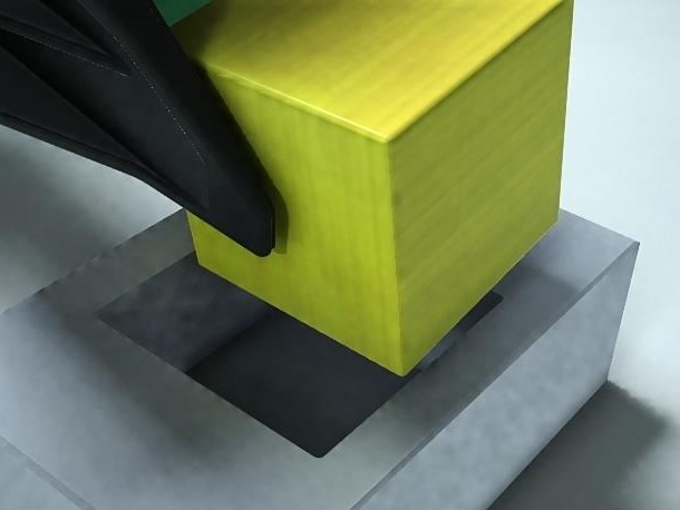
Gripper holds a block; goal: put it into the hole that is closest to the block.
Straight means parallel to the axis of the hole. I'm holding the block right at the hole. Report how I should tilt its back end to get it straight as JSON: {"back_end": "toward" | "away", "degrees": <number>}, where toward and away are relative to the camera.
{"back_end": "away", "degrees": 6}

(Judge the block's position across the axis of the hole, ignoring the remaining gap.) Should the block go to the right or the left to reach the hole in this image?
The left

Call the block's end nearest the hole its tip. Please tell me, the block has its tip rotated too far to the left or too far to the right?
Too far to the right.

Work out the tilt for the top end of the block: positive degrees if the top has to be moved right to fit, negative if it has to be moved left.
+6°

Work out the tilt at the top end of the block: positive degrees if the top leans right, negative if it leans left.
-6°

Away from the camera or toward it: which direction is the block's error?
Away from the camera.

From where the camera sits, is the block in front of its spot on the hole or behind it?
behind
